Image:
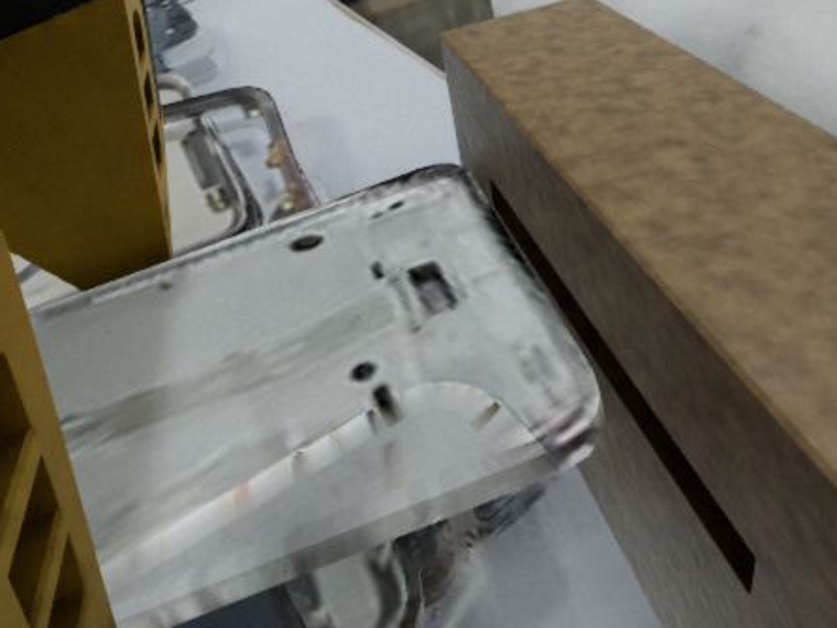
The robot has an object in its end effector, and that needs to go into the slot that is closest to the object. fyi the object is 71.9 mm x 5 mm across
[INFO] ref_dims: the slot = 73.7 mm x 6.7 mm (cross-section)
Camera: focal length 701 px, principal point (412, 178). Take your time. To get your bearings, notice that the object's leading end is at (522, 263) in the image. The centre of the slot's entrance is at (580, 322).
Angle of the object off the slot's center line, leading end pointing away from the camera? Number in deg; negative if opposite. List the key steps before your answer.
Leading end at (522, 263)
50 mm back along its center line: (234, 372)
If it were straight, that would be at (223, 355)
The difference has a component of 5.1 px further from the camera
At about 1.3 px/mm, that's 5.1 / 1.3 = 3.9 mm
Its tail end leans asin(3.9 / 50) = 4° that way, so its leading end points nearer to the camera
Answer: -4

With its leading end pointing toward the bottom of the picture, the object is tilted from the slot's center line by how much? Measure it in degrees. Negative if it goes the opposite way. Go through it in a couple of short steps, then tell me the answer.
Leading end at (522, 263)
50 mm back along its center line: (234, 372)
If it were straight, that would be at (223, 355)
The difference has a component of 18.4 px toward the bottom of the picture
At about 6.39 px/mm, that's 18.4 / 6.39 = 2.9 mm
Its tail end leans asin(2.9 / 50) = 3° that way, so its leading end points toward the top of the picture
Answer: -3

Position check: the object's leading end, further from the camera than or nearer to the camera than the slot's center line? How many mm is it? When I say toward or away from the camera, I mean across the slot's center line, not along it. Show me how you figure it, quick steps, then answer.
Leading end at (522, 263), slot at (580, 322)
Gap along the axis ≈ 1.1 mm
Pushed straight in, it lands at (528, 261)
Its miss has a component of 28.5 px further from the camera
Scale that way ≈ 1.68 px/mm
Offset = 28.5 / 1.68 = 17.0 mm
Answer: 17.0 mm further

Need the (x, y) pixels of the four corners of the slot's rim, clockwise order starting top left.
(488, 175), (755, 558), (750, 596), (493, 205)

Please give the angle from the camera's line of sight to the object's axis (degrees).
81

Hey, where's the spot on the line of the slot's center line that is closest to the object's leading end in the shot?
(572, 324)
